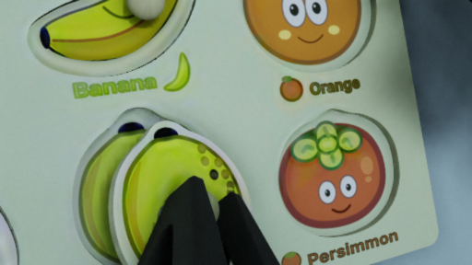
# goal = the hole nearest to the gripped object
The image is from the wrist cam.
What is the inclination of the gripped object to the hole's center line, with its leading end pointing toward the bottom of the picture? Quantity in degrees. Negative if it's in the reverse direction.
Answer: 13

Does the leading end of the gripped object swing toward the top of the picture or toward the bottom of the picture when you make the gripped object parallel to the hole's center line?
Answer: up

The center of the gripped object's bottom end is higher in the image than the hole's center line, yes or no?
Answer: no

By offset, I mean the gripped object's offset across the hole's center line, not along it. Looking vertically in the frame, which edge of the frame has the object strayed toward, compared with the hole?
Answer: The bottom edge

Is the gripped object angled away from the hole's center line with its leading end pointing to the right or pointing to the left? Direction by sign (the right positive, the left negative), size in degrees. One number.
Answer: -15

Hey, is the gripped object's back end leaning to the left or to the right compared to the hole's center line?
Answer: right
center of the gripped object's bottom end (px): (182,213)
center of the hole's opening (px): (151,197)
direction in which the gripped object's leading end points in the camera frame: [-0.58, 0.28, 0.77]

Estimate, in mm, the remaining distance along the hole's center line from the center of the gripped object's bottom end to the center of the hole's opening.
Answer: Unclear from nearly end-on: about 1 to 18 mm. A side view would settle it.
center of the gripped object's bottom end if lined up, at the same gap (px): (158,199)
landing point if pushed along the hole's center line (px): (174,210)
